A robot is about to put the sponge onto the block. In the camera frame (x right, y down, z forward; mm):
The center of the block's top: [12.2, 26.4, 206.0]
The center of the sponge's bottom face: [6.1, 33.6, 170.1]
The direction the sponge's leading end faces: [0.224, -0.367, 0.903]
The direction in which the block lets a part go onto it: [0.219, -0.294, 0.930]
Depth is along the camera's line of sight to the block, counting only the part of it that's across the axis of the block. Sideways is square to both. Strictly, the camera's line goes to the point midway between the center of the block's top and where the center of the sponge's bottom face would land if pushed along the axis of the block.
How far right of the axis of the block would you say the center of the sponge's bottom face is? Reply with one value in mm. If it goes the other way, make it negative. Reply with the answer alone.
+0.7

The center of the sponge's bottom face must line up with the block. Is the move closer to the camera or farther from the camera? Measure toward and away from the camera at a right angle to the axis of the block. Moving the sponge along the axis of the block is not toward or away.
Farther

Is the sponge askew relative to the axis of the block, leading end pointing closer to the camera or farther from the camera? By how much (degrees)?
Closer, 4 deg
